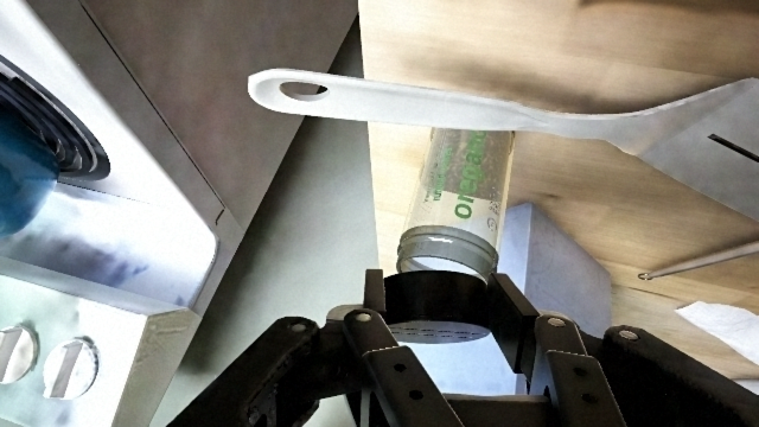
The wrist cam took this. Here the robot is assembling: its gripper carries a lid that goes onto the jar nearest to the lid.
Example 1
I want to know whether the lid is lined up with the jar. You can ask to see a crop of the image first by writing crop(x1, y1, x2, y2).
crop(310, 170, 500, 360)
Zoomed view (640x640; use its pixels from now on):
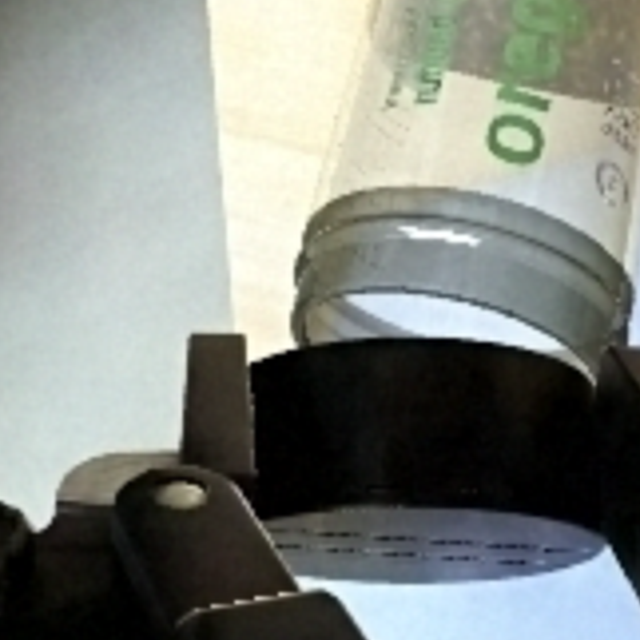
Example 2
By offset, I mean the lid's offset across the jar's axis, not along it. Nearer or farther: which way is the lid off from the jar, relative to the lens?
Nearer
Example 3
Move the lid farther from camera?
Yes
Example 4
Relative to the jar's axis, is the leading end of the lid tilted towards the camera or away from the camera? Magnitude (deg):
Towards, 4.0°
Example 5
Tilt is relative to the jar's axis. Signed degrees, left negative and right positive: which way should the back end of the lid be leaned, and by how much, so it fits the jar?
-14.1°
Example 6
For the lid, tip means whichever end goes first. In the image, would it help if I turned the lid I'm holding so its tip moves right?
Yes
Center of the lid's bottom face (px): [402, 398]
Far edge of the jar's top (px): [430, 421]
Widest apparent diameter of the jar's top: 331 px
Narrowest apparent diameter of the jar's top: 130 px
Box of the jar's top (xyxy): [287, 286, 609, 432]
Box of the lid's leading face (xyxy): [216, 335, 594, 448]
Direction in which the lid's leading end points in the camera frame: [0.02, -0.88, 0.47]
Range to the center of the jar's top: 18.6 cm
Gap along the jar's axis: 7.6 mm
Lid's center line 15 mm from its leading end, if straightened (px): [378, 507]
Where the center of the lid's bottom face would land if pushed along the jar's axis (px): [414, 347]
